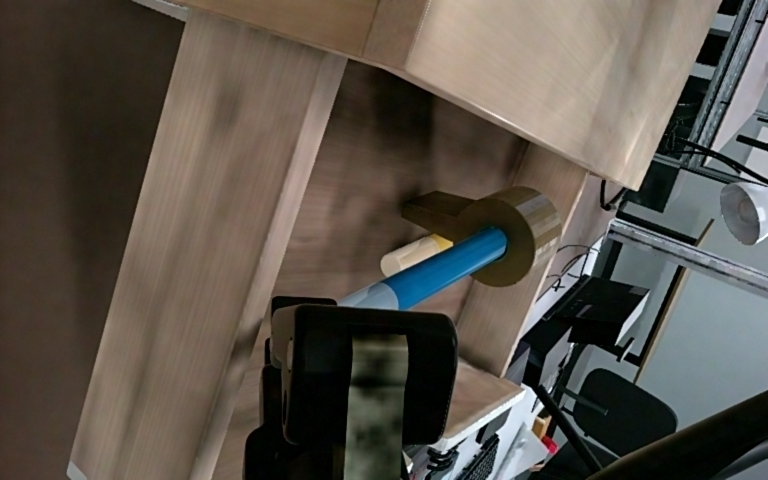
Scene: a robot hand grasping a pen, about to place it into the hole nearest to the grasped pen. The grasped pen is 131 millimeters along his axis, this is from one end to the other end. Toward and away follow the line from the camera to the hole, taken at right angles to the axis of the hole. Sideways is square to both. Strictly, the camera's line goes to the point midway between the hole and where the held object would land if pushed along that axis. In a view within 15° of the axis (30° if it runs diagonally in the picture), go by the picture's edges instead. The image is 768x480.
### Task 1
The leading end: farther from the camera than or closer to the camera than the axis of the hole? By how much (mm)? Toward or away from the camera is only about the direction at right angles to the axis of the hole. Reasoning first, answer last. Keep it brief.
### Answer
Leading end at (495, 240), hole at (491, 243)
Gap along the axis ≈ 2.8 mm
Pushed straight in, it lands at (498, 239)
Its miss has a component of 8.2 px closer to the camera
Scale that way ≈ 1.74 px/mm
Offset = 8.2 / 1.74 = 4.7 mm
=> Closer, 4.7 mm

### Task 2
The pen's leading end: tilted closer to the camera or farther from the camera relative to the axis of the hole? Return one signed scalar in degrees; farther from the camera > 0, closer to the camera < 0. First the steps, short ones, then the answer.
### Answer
If it were straight, the pen would be seen about 30° from end-on
It's seen about 32° from end-on
Its rear end leans 32 - 30 = 2° farther from the camera, so its leading end points closer to the camera
=> -2

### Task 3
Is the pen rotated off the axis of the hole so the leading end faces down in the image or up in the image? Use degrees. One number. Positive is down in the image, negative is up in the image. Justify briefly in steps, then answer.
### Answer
Leading end at (495, 240)
50 mm back along its center line: (441, 269)
If it were straight, that would be at (443, 269)
The difference has a component of 1.4 px up in the image
At about 2.33 px/mm, that's 1.4 / 2.33 = 0.6 mm
Its rear end leans asin(0.6 / 50) = 1° that way, so its leading end points down in the image
=> 1
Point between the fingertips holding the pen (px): (299, 325)
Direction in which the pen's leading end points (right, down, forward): [0.61, -0.25, 0.75]
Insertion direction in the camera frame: [0.59, -0.25, 0.77]
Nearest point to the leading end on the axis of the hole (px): (489, 245)
